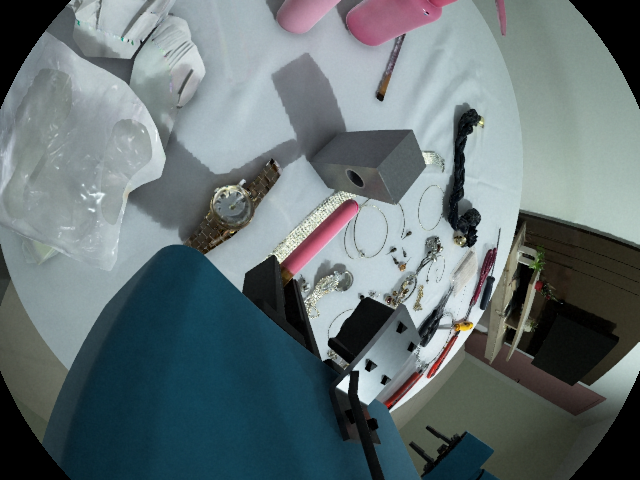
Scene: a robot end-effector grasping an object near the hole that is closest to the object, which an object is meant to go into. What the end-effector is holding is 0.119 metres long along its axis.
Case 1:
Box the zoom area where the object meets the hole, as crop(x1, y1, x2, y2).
crop(290, 140, 400, 250)
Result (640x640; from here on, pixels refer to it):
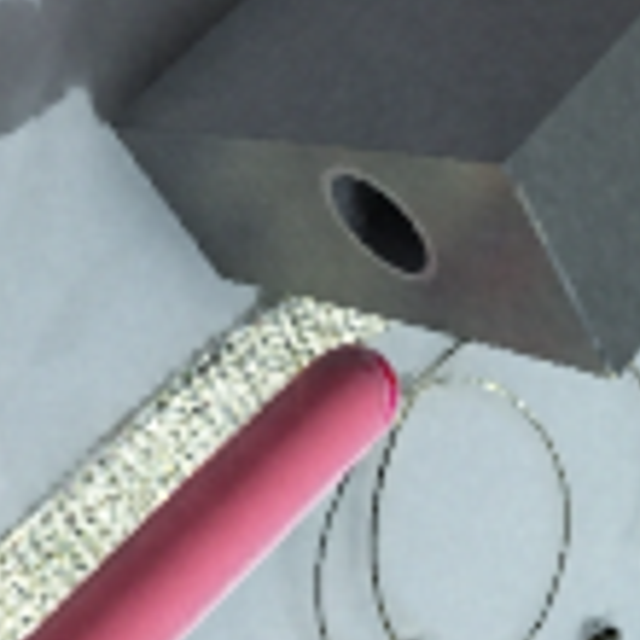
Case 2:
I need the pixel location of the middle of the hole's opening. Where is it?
[379, 224]
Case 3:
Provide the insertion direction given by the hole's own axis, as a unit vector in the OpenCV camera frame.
[0.66, -0.73, 0.16]
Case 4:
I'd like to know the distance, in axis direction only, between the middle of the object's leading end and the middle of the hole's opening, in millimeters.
8 mm
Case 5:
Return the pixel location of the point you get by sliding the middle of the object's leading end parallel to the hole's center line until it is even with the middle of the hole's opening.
[420, 320]
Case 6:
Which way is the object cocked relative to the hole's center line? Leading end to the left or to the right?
right
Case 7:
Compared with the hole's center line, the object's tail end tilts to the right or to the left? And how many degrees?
left, 3°
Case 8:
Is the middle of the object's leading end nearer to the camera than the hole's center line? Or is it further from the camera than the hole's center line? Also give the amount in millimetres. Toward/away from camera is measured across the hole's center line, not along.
further, 13 mm
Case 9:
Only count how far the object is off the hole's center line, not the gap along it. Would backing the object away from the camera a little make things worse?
Yes
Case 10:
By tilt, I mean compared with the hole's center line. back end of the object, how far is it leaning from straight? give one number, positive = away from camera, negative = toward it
-7°
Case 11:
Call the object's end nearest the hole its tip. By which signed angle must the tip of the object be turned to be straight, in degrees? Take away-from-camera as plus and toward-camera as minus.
-7°
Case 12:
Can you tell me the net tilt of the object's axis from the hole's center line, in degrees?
8°
